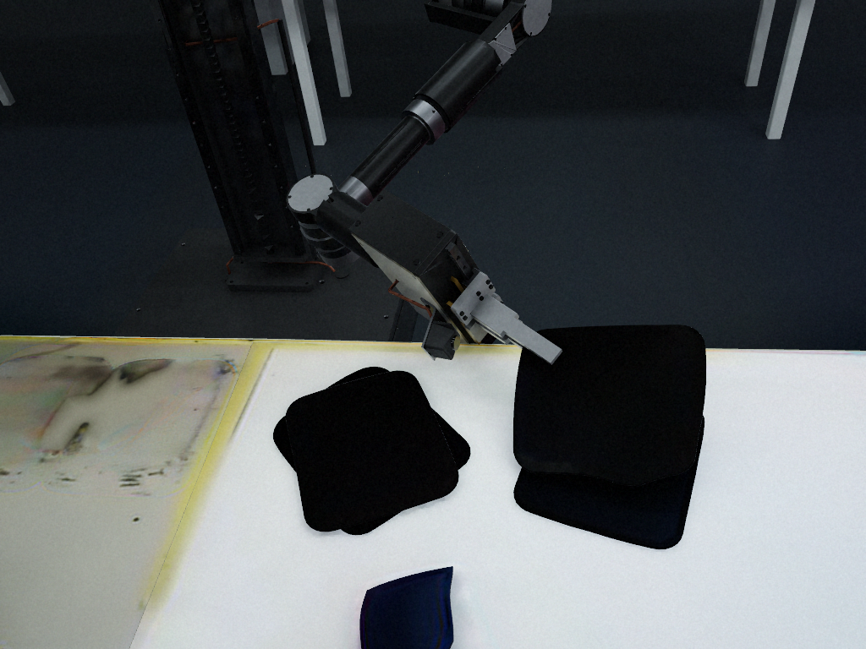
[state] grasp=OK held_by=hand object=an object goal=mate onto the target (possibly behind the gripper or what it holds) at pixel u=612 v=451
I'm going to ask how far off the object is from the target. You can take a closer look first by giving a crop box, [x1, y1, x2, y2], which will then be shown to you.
[450, 269, 830, 649]
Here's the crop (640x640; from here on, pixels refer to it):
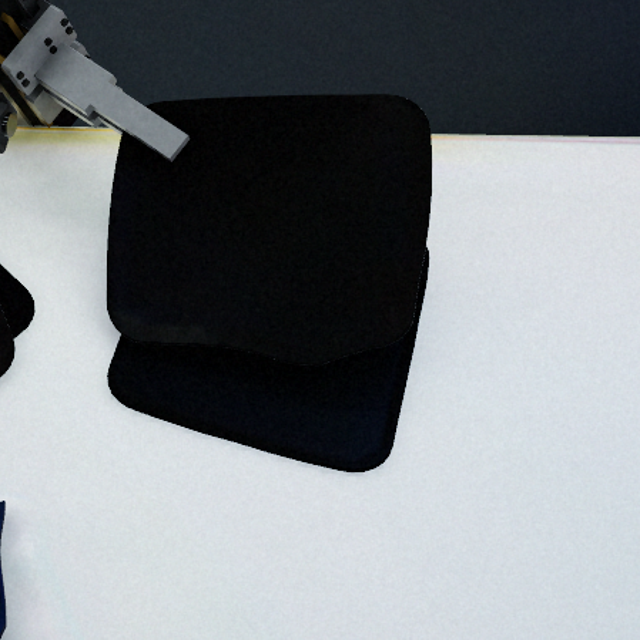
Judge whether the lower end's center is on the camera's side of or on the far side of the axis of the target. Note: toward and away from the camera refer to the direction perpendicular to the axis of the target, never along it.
far side
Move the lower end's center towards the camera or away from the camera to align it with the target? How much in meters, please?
0.0180 m towards
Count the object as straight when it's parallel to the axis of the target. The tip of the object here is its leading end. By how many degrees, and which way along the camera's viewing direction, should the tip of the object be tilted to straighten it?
24° toward the camera
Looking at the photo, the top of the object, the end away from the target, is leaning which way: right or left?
left
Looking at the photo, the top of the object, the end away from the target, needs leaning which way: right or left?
right
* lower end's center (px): [262, 222]
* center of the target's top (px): [274, 308]
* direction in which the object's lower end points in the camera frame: [0.35, 0.42, 0.84]
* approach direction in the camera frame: [0.09, 0.74, 0.66]
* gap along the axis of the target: 0.0330 m
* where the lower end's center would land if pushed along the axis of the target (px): [257, 273]
